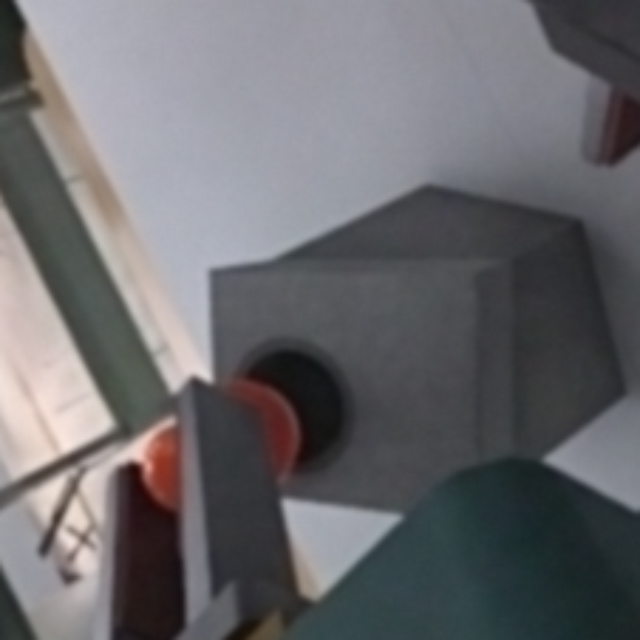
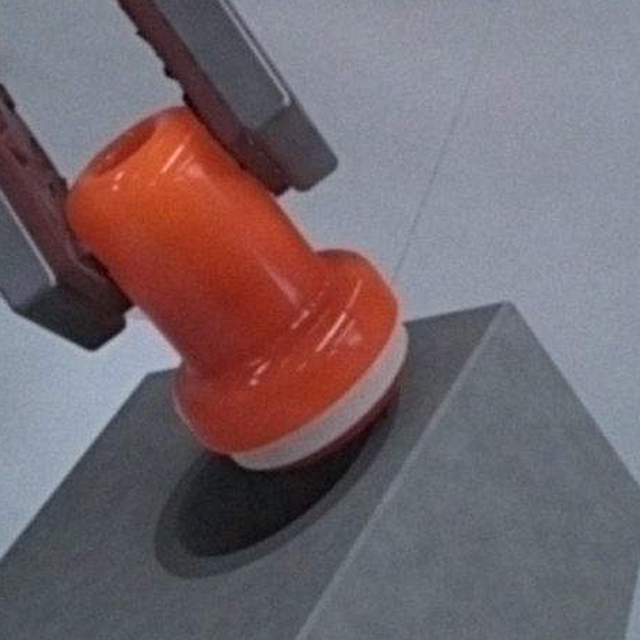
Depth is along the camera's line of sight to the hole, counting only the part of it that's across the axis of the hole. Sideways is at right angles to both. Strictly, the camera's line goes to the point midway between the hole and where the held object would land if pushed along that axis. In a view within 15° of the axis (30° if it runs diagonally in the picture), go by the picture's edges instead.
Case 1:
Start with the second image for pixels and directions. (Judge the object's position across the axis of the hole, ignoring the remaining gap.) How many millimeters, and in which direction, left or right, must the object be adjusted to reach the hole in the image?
9 mm, left
